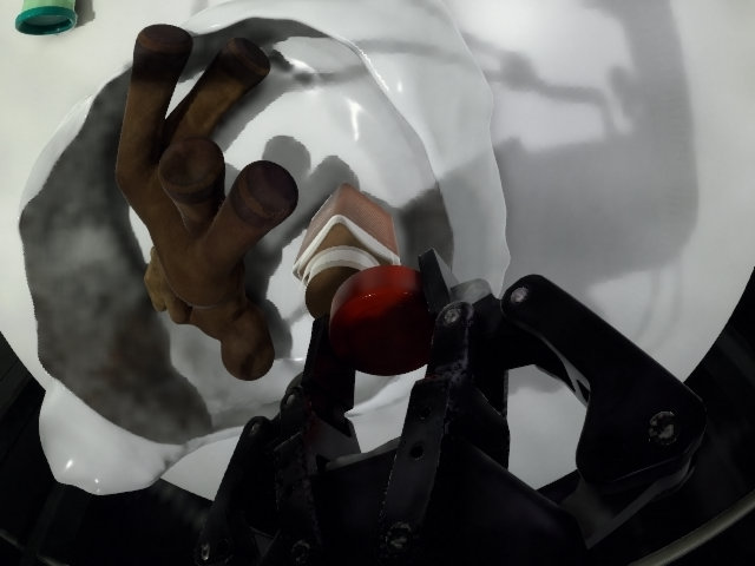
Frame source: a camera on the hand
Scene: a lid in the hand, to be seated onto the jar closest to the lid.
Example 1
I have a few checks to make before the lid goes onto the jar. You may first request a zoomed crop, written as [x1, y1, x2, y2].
[210, 150, 490, 430]
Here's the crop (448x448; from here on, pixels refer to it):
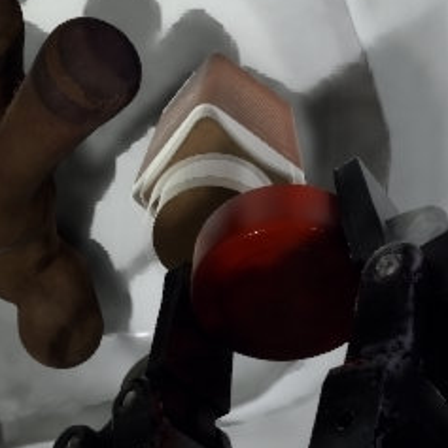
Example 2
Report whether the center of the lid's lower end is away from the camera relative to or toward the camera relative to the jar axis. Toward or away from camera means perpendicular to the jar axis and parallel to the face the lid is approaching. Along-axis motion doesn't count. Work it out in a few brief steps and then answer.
Leading end at [284, 259], jar at [211, 239]
Gap along the axis ≈ 14.3 mm
Pushed straight on, it lands at [281, 229]
Its miss has a component of 12.5 px toward the camera
Scale that way ≈ 3.18 px/mm
Offset = 12.5 / 3.18 = 3.9 mm
Final answer: toward
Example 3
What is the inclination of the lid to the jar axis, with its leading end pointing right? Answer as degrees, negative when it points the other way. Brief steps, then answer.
Leading end at [284, 259]
10 mm back along its center line: [285, 286]
If it were straight, that would be at [285, 283]
The difference has a component of 0.0 px right
At about 4.32 px/mm, that's 0.0 / 4.32 = 0.0 mm
Its back end leans asin(0.0 / 10) = 0° that way
Final answer: 0
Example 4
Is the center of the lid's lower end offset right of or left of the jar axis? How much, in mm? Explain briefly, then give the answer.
Leading end at [284, 259], jar at [211, 239]
Gap along the axis ≈ 14.3 mm
Pushed straight on, it lands at [281, 229]
Its miss has a component of 70.1 px right
Scale that way ≈ 3.75 px/mm
Offset = 70.1 / 3.75 = 18.7 mm
Final answer: 18.7 mm right
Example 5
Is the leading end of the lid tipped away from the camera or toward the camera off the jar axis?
toward
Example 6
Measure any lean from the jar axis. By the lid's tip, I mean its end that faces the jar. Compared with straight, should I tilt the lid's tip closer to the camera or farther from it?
Farther from the camera.
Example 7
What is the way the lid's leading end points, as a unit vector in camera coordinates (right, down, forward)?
[-0.02, -0.57, 0.82]
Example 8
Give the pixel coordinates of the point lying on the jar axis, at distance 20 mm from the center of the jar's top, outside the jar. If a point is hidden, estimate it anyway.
[206, 284]
